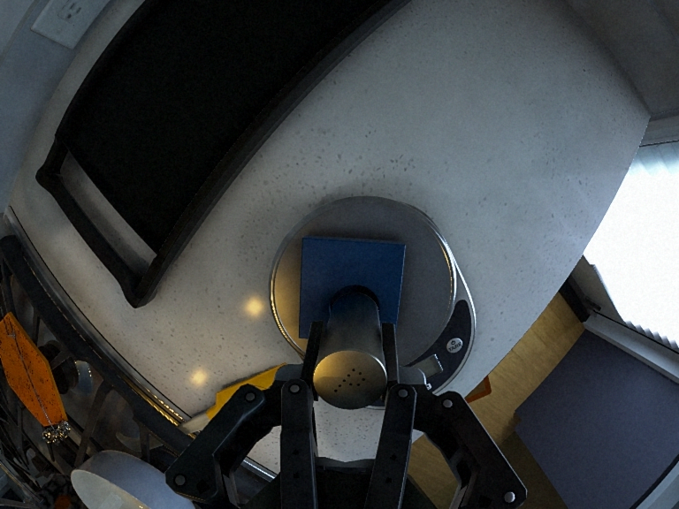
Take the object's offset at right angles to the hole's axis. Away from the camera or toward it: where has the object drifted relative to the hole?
Away from it

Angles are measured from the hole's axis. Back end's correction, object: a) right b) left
a

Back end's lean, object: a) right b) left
b

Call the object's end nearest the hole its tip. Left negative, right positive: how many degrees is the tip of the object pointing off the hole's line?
3.4°
